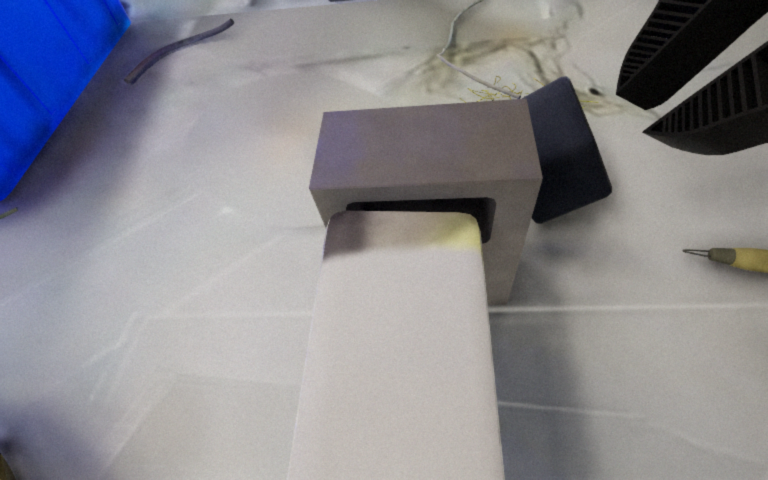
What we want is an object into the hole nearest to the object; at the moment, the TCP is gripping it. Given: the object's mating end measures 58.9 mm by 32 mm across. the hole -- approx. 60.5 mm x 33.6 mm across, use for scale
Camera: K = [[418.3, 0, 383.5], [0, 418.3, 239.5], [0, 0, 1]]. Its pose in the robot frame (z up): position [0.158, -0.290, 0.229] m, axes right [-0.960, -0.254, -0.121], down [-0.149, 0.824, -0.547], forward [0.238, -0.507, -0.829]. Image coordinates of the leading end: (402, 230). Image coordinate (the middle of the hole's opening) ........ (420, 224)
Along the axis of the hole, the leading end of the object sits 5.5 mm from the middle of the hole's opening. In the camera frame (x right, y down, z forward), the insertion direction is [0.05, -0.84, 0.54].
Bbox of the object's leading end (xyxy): [335, 206, 472, 251]
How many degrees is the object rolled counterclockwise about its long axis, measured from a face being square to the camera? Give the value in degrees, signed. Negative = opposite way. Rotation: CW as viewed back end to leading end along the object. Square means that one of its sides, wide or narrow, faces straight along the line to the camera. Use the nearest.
0
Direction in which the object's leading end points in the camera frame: [0.04, -0.83, 0.55]
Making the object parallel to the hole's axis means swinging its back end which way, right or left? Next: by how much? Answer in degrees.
0 degrees
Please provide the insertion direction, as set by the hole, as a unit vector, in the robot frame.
[0.20, -0.98, 0.00]
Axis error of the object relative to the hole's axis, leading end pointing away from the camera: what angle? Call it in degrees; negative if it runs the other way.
1
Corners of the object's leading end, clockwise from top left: (335, 206), (472, 209), (462, 251), (343, 248)
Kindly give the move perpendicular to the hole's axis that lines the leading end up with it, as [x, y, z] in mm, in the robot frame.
[-7.0, -1.5, -3.9]
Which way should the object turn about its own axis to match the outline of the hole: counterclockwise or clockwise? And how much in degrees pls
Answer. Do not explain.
Counterclockwise, 6 degrees
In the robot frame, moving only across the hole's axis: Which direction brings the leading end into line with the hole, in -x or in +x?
-x
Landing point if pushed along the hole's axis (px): (403, 219)
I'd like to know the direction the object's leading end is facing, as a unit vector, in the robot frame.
[0.21, -0.98, -0.01]
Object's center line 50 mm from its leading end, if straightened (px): (398, 348)
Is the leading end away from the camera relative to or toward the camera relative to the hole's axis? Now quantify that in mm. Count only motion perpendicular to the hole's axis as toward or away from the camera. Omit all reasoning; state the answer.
Toward, 3.3 mm
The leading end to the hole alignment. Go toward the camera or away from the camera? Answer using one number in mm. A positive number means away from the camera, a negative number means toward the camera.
3.3
